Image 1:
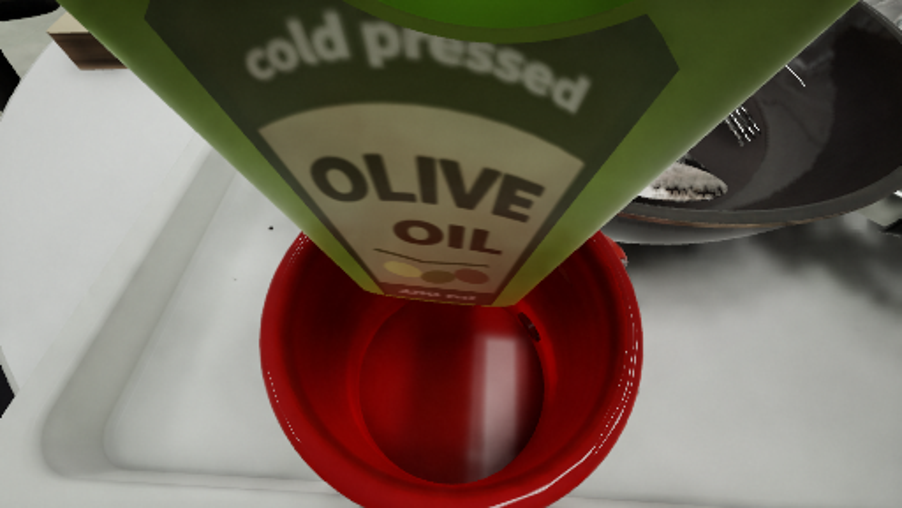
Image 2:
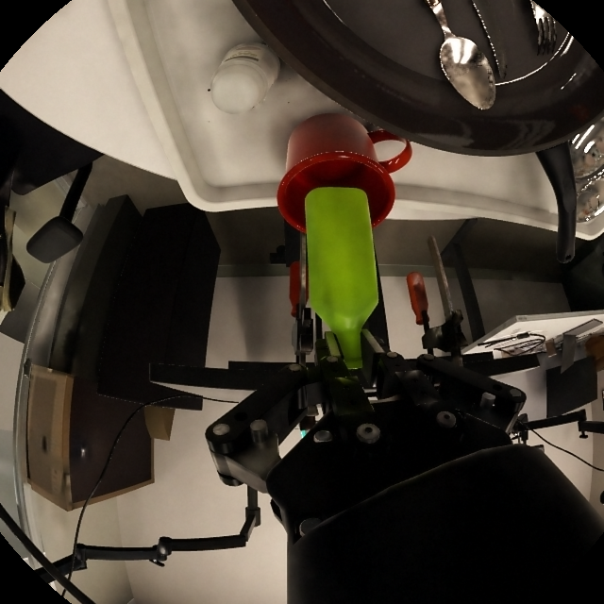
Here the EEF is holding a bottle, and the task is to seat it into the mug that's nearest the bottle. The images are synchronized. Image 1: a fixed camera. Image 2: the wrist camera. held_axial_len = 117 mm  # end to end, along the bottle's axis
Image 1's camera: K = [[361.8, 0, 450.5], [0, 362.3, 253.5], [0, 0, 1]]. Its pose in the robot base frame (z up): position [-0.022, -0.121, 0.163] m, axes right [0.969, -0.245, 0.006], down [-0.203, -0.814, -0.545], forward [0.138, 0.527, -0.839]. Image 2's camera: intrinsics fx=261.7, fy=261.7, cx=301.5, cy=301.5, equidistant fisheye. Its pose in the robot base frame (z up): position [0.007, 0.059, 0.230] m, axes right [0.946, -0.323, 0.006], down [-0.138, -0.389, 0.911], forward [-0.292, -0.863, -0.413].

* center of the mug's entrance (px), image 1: [450, 294]
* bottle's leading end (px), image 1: [444, 245]
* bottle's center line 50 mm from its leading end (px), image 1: [444, 107]
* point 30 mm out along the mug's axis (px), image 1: [451, 216]
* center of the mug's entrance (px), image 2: [336, 203]
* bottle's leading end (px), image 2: [335, 197]
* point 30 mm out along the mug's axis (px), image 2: [340, 233]
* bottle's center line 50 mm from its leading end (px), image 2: [341, 263]
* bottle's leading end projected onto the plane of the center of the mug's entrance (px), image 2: [335, 193]
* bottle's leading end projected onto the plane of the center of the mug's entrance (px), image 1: [444, 256]
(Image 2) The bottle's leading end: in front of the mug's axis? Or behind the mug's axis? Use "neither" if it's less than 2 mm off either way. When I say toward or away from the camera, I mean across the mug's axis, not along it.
in front
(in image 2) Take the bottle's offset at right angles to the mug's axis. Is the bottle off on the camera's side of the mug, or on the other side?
the camera's side
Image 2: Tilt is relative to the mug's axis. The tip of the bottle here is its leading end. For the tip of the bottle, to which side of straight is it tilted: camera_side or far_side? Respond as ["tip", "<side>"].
["tip", "camera_side"]
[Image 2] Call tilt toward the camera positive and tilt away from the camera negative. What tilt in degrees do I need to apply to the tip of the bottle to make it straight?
-16°
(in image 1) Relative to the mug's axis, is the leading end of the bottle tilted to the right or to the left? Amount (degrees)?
0°
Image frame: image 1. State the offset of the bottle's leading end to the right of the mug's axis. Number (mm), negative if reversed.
-1
